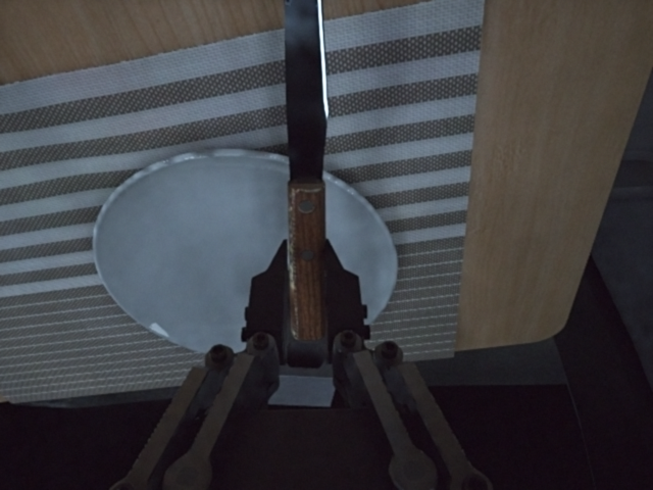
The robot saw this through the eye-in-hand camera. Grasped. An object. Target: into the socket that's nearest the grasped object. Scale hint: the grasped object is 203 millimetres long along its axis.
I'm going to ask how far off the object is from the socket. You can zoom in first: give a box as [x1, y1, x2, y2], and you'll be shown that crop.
[200, 220, 390, 410]
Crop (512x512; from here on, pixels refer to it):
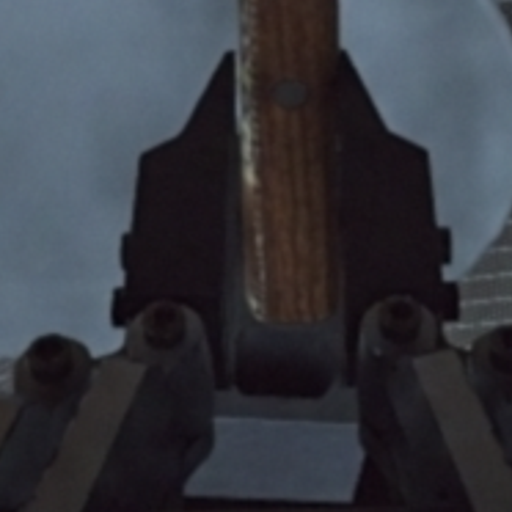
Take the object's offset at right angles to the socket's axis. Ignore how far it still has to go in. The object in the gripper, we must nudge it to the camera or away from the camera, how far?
Away from the camera, 3 mm.
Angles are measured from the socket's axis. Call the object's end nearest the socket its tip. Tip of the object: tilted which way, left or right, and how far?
7° to the right
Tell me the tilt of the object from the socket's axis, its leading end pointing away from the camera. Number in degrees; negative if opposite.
-1
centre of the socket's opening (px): (281, 363)
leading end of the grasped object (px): (294, 303)
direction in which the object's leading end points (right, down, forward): [-0.02, 0.75, 0.66]
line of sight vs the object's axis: 37°
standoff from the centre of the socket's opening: 27 mm
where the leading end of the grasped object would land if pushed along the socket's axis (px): (280, 376)
